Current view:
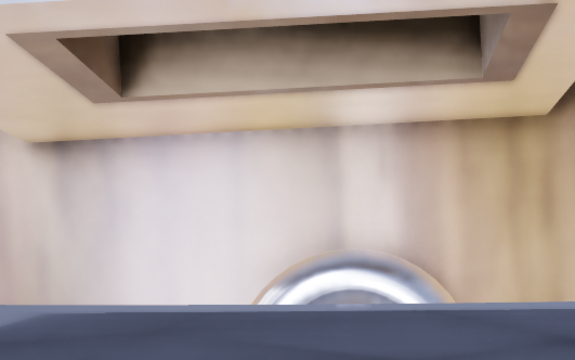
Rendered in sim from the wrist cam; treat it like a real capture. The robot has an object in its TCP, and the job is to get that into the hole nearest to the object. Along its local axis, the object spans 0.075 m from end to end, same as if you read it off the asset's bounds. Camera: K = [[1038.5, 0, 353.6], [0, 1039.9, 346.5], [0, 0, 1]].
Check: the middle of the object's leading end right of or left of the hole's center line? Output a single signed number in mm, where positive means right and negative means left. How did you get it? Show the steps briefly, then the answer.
Leading end at [346, 248], hole at [293, 60]
Gap along the axis ≈ 18.9 mm
Pushed straight in, it lands at [339, 107]
Its miss has a component of 43.8 px right
Scale that way ≈ 8.2 px/mm
Offset = 43.8 / 8.2 = 5.3 mm
So: 5.3
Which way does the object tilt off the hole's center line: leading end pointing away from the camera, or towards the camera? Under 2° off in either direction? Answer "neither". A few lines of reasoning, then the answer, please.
If it were straight, the object would be seen about 86° from end-on
It's seen about 85° from end-on
Its rear end leans 86 - 85 = 1° towards the camera, so its leading end points away from the camera
So: neither
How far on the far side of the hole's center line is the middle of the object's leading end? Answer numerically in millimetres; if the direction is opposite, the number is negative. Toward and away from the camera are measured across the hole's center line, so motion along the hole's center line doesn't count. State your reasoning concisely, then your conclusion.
Leading end at [346, 248], hole at [293, 60]
Gap along the axis ≈ 18.9 mm
Pushed straight in, it lands at [339, 107]
Its miss has a component of 48.9 px away from the camera
Scale that way ≈ 1.88 px/mm
Offset = 48.9 / 1.88 = 26.0 mm
So: 26.0
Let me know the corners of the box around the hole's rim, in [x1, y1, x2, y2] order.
[55, 13, 511, 97]
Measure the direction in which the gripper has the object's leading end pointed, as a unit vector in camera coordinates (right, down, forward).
[-0.05, -1.00, -0.01]
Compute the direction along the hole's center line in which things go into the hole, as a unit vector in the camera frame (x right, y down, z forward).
[-0.05, -1.00, -0.02]
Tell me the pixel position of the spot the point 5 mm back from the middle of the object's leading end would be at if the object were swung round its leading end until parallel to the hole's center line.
[348, 285]
